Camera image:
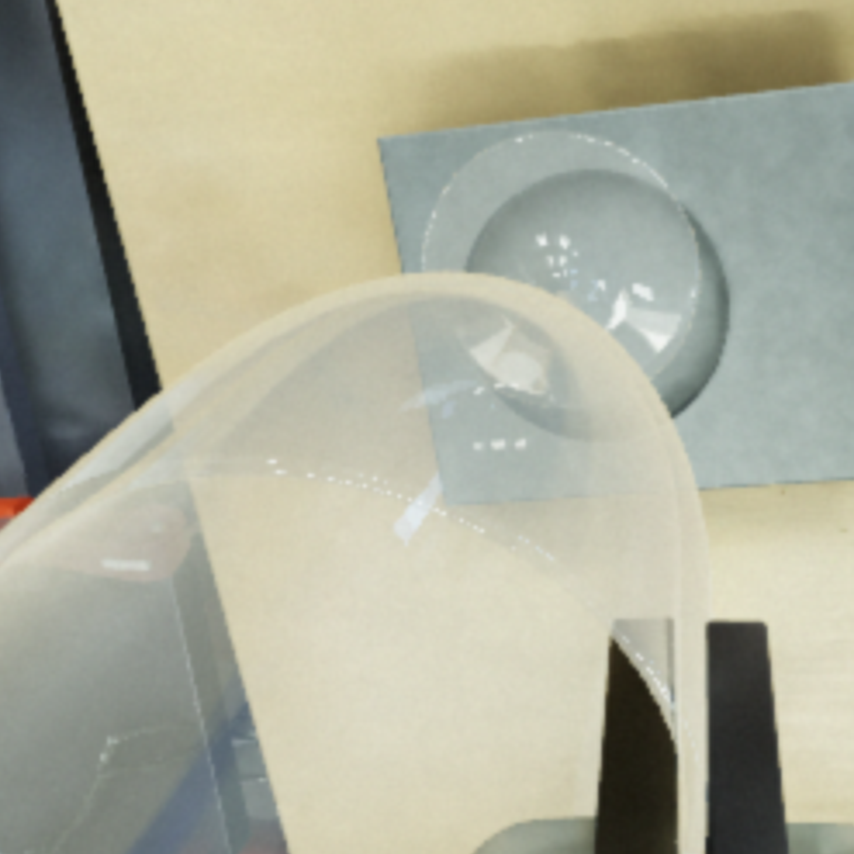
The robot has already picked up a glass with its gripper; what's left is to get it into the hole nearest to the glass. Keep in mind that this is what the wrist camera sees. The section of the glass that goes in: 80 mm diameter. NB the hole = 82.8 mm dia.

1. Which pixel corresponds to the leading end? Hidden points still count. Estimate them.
(560, 277)

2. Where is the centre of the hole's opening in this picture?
(593, 312)

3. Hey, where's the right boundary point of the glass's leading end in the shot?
(699, 278)

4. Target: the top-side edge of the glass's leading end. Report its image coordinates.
(554, 130)

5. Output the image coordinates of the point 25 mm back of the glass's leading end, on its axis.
(549, 302)

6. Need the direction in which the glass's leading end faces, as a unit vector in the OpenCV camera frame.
[0.06, -0.47, 0.88]

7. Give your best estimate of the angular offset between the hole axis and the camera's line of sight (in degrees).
13

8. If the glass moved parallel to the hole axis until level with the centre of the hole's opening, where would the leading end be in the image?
(568, 270)

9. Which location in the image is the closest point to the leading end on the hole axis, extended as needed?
(587, 321)

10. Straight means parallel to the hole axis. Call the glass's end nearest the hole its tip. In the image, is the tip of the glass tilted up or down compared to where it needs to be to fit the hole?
up

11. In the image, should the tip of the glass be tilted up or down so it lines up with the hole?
down

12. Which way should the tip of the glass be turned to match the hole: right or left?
Right

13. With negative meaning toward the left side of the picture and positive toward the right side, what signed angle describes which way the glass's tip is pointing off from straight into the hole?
-2°

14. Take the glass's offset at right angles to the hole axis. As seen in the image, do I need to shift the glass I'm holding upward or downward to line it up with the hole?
downward

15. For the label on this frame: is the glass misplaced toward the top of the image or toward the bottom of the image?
Top
